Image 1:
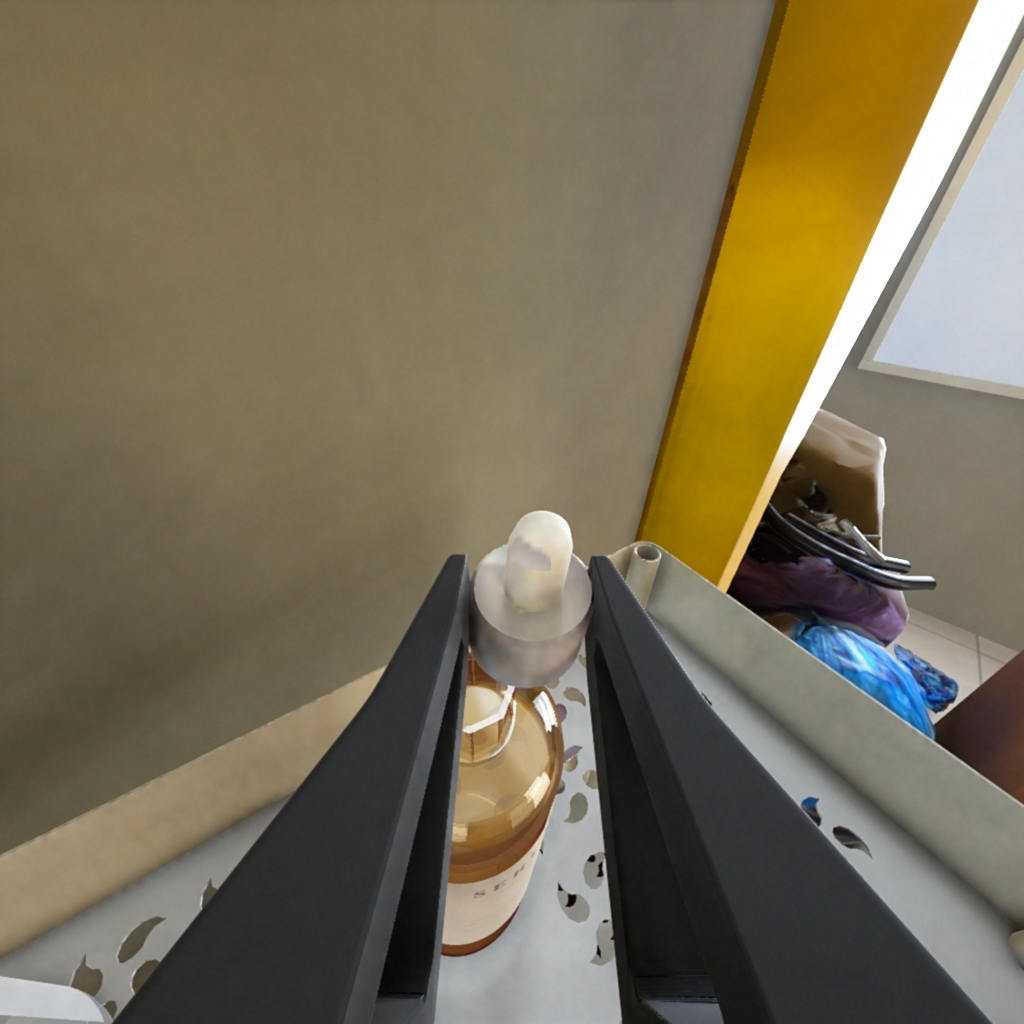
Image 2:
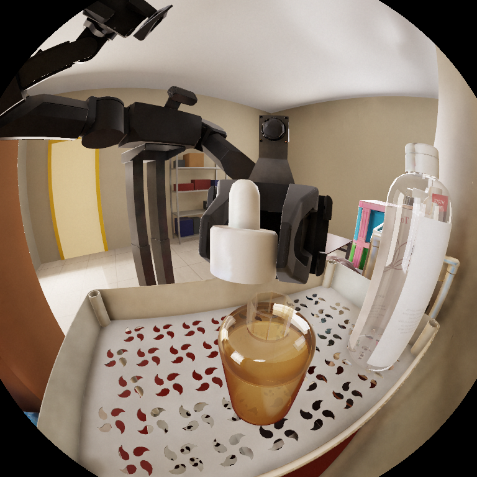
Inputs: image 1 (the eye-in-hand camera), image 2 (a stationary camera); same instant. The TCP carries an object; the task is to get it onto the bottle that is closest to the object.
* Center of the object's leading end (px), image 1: [524, 629]
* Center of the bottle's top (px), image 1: [471, 688]
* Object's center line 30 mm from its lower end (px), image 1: [529, 543]
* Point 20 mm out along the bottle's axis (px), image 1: [468, 631]
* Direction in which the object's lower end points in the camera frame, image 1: [0.00, 0.67, 0.74]
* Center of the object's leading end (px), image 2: [243, 272]
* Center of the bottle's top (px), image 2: [271, 302]
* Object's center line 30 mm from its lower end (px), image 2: [251, 190]
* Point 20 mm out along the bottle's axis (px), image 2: [276, 259]
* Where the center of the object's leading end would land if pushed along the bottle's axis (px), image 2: [241, 304]
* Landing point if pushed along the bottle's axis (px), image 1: [521, 672]
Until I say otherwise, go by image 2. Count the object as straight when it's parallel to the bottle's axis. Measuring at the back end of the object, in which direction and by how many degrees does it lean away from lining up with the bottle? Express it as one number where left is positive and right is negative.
-3°
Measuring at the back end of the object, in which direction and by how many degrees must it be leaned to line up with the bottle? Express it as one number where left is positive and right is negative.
+3°
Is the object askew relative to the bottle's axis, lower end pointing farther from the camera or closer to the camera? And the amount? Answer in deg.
Closer, 12°
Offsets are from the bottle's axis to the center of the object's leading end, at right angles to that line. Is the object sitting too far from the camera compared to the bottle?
No
